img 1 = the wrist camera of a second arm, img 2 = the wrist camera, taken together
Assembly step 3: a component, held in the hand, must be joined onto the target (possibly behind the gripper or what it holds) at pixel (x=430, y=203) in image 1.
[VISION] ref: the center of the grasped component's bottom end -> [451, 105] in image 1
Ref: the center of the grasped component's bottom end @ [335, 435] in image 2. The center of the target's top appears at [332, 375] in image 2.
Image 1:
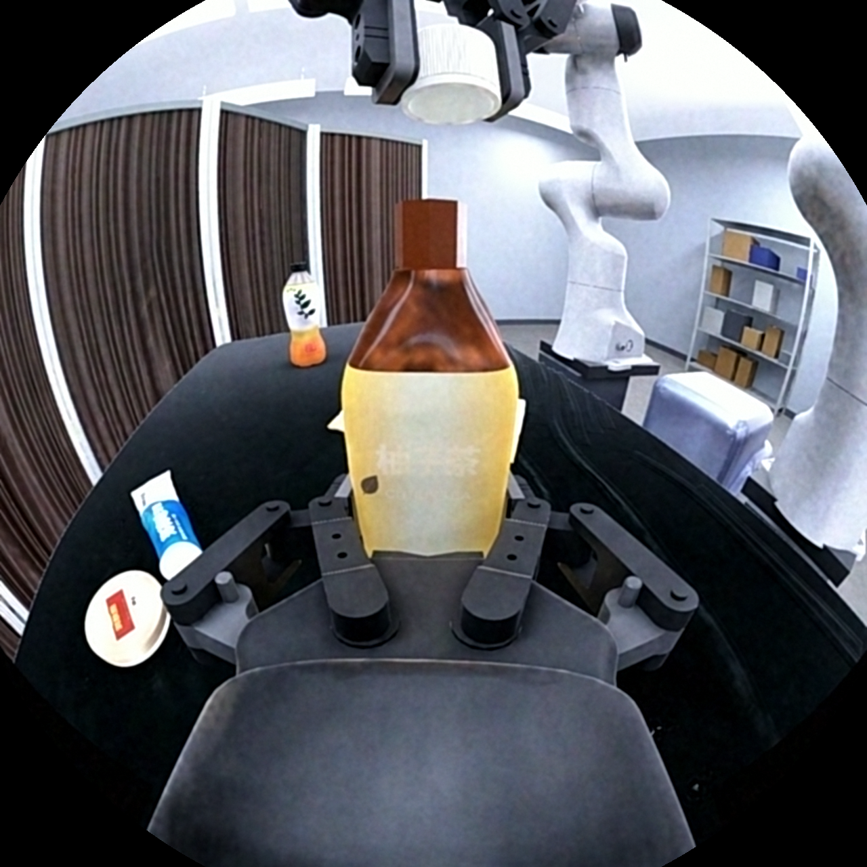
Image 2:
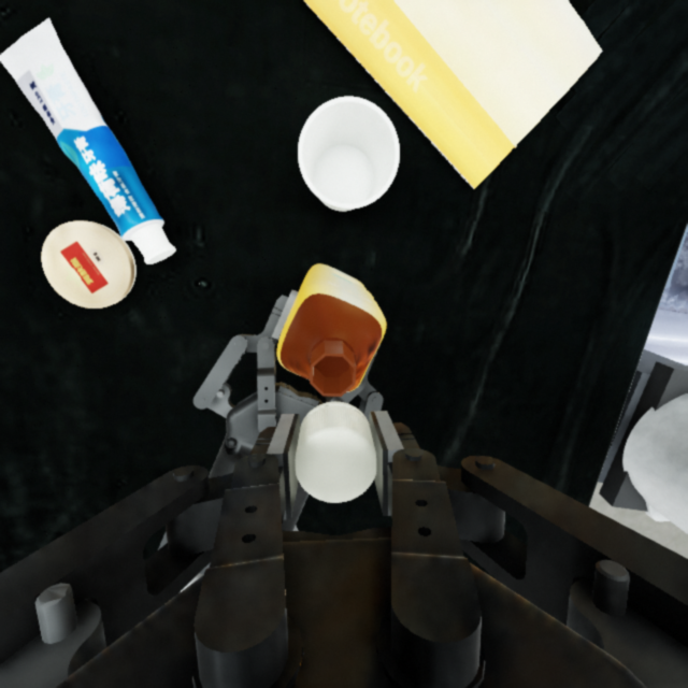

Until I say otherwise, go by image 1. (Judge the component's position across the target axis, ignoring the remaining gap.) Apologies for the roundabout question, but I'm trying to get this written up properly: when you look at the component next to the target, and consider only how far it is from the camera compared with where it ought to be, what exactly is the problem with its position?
It's too close to the camera
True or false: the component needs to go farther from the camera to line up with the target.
True
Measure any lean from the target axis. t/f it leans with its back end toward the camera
false
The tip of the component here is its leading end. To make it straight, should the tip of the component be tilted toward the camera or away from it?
The tip should be tilted 4.4° away from the camera.
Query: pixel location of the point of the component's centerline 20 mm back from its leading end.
[447, 59]
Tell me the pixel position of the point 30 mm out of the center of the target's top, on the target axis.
[430, 123]
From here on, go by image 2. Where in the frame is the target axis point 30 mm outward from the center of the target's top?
[333, 402]
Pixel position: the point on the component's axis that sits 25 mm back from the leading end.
[336, 466]
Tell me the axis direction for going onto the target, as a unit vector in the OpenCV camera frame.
[-0.04, -0.29, 0.96]
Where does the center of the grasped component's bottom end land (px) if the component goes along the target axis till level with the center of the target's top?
[333, 401]
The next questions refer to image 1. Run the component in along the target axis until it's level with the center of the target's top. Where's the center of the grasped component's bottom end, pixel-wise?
[451, 198]
